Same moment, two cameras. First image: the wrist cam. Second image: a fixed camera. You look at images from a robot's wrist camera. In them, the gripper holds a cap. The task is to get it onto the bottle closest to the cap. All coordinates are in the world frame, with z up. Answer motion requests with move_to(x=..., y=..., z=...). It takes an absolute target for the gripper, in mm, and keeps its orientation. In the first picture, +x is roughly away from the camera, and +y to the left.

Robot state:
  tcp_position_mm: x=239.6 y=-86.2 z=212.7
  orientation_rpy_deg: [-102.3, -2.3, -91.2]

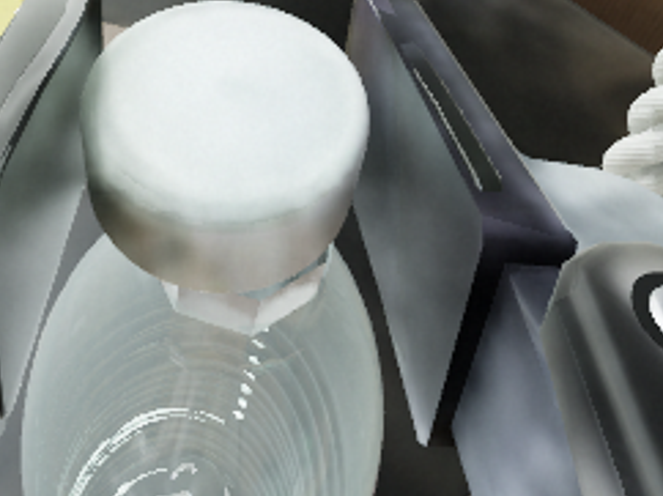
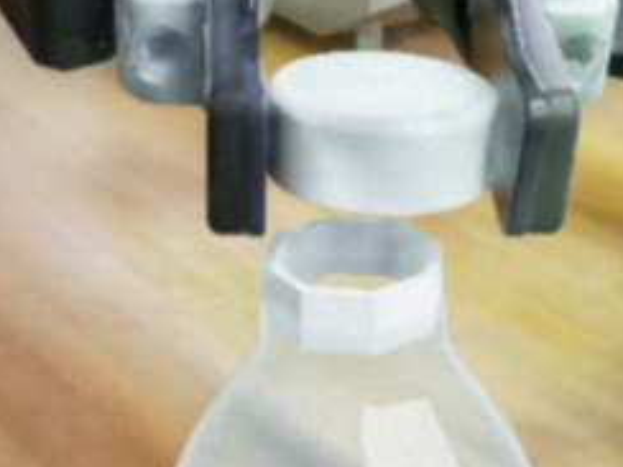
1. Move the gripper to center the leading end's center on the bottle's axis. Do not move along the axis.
move_to(x=241.8, y=-89.9, z=212.7)

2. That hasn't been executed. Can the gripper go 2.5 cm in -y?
move_to(x=239.6, y=-111.2, z=212.7)
